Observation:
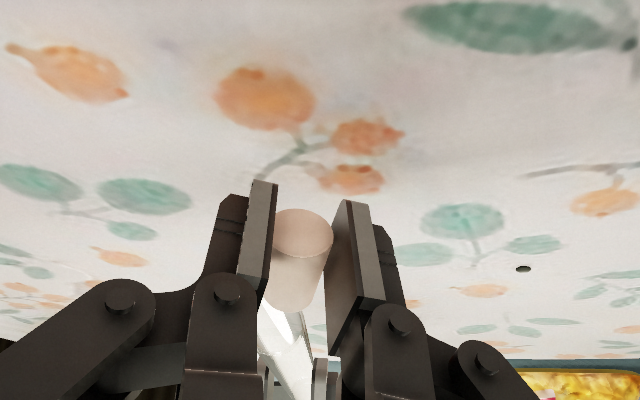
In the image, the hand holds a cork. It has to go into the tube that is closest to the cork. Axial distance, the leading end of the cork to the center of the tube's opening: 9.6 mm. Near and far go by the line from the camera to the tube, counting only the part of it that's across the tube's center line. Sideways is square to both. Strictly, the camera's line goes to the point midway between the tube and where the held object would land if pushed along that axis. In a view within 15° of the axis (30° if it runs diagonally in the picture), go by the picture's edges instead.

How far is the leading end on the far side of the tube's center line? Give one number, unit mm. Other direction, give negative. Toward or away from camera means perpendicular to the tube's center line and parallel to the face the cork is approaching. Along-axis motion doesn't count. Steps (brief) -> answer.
Leading end at (288, 292), tube at (274, 323)
Gap along the axis ≈ 9.6 mm
Pushed straight in, it lands at (290, 300)
Its miss has a component of 15.7 px farther from the camera
Scale that way ≈ 3.02 px/mm
Offset = 15.7 / 3.02 = 5.2 mm
Final answer: 5.2
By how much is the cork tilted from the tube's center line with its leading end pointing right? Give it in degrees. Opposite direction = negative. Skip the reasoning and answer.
-18
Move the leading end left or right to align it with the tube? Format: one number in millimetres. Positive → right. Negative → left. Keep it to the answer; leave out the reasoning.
-7.3
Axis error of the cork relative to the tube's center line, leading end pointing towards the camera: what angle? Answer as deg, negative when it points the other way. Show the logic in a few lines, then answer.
Leading end at (288, 292)
20 mm back along its center line: (296, 248)
If it were straight, that would be at (282, 270)
The difference has a component of 18.3 px farther from the camera
At about 3.36 px/mm, that's 18.3 / 3.36 = 5.4 mm
Its rear end leans asin(5.4 / 20) = 16° that way, so its leading end points closer to the camera
Final answer: 16
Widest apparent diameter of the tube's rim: 55 px
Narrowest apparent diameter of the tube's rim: 52 px
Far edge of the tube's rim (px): (266, 299)
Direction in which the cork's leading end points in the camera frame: [-0.16, 0.74, 0.65]
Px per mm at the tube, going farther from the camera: 3.1
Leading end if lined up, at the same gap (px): (271, 316)
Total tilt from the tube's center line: 24 degrees
